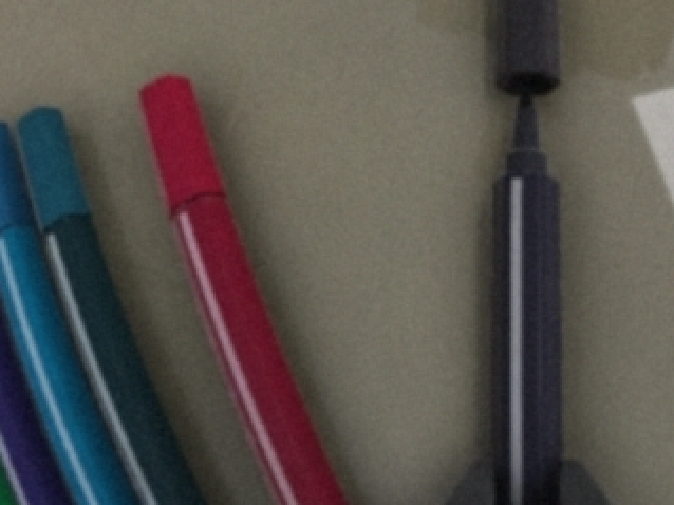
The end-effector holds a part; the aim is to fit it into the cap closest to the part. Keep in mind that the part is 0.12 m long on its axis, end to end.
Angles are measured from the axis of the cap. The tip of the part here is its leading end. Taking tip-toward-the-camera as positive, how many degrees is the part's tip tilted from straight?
-1.6 degrees
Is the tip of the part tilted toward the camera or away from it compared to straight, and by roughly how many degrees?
Away from the camera, 1.6°
